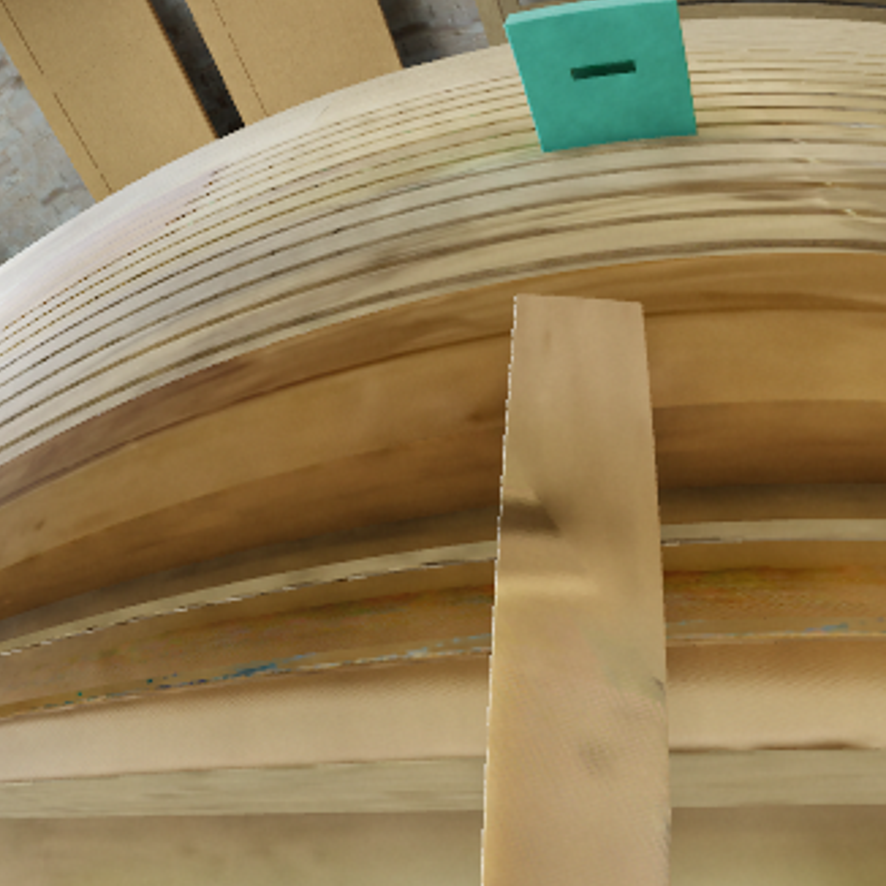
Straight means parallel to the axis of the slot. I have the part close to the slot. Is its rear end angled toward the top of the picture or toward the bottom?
Bottom
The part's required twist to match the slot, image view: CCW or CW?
CCW
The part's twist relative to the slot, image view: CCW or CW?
CW
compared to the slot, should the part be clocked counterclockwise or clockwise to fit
counterclockwise
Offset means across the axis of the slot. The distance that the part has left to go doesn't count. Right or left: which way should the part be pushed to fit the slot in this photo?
It should be pushed to the right.
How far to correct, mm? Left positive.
-11.5 mm
